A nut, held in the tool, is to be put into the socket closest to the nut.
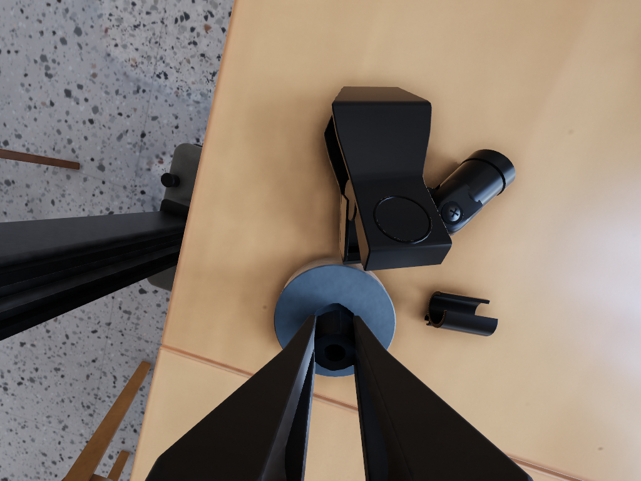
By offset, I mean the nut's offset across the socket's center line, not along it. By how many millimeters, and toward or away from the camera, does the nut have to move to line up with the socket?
2 mm away from the camera.

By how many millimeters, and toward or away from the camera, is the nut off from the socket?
2 mm toward the camera.

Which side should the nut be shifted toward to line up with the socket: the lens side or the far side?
the far side

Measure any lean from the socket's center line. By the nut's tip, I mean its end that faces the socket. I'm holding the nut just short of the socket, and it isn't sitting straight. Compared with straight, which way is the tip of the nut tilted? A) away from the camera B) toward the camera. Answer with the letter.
B

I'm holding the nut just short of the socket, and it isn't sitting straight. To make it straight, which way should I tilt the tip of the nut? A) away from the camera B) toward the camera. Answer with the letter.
A

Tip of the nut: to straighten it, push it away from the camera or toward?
Away
